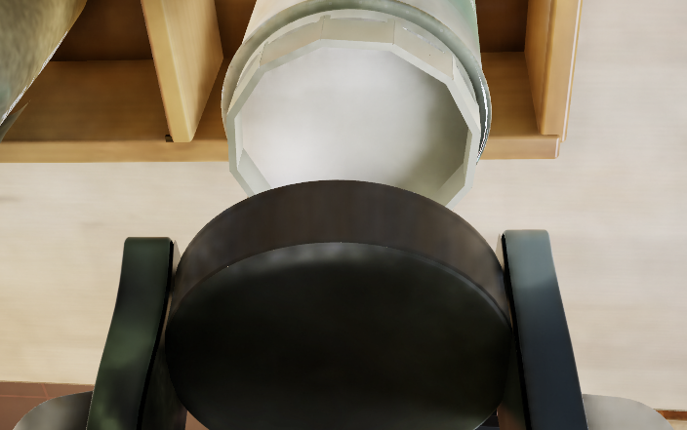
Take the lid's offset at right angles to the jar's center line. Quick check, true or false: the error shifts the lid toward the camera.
False
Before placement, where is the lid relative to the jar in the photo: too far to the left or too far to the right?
It's too far to the right.
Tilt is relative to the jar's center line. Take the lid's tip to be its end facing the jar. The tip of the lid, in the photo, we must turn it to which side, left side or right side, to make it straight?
right
